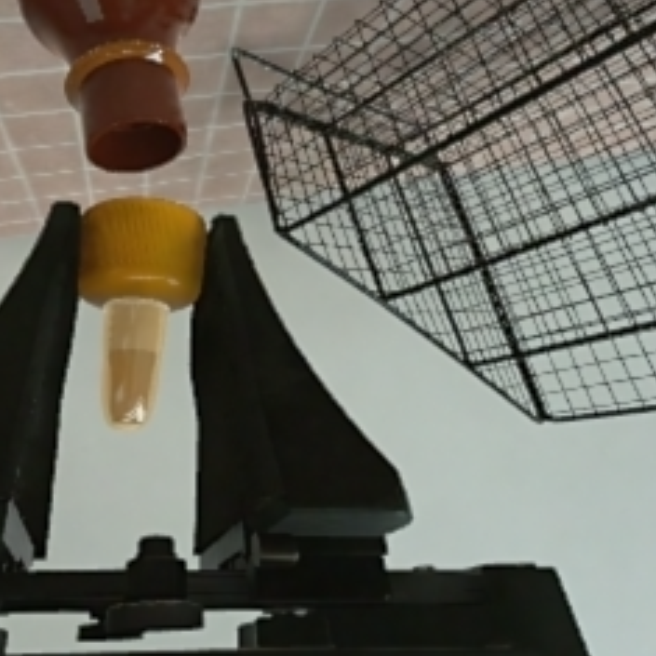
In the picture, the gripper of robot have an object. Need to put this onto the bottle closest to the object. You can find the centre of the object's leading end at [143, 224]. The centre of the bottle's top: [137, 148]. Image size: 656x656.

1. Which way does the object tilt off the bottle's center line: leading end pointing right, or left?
right
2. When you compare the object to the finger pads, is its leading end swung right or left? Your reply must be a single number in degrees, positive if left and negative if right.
0
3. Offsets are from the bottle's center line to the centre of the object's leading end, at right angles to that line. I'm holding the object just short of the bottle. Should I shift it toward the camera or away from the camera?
I should shift it toward the camera.
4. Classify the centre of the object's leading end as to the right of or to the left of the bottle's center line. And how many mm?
1 mm left
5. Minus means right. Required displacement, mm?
-1 mm
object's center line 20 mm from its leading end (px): [139, 299]
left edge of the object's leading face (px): [81, 222]
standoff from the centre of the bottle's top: 13 mm
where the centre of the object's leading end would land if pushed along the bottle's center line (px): [136, 180]
